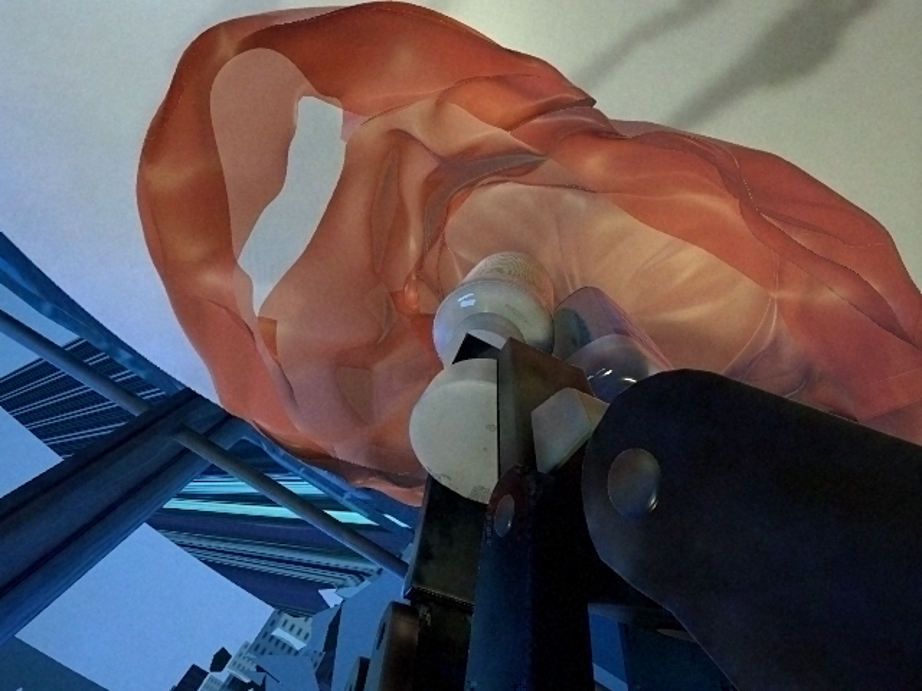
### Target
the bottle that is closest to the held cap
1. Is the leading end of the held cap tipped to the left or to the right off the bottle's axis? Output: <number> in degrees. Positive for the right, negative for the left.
2
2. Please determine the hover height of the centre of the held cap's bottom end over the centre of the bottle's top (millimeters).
35 mm
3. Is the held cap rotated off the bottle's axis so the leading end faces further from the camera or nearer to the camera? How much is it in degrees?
further, 2°
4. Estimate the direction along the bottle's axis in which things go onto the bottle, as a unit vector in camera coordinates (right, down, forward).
[0.26, -0.45, 0.85]
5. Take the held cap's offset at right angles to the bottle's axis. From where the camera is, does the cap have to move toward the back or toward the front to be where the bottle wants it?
back
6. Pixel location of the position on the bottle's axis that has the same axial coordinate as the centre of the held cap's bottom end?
(456, 426)
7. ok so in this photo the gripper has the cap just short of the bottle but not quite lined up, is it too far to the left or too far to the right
too far to the right
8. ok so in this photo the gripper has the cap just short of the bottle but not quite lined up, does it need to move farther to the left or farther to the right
farther to the left
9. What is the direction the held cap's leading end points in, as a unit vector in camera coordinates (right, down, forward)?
[0.28, -0.42, 0.86]
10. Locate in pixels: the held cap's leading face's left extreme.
(425, 396)
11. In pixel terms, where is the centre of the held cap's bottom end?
(490, 421)
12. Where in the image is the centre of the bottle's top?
(480, 365)
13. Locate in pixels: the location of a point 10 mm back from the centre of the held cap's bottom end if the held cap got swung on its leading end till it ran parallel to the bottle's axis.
(483, 447)
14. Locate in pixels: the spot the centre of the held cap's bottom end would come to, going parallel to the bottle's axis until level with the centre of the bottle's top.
(506, 359)
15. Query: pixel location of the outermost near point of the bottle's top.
(491, 331)
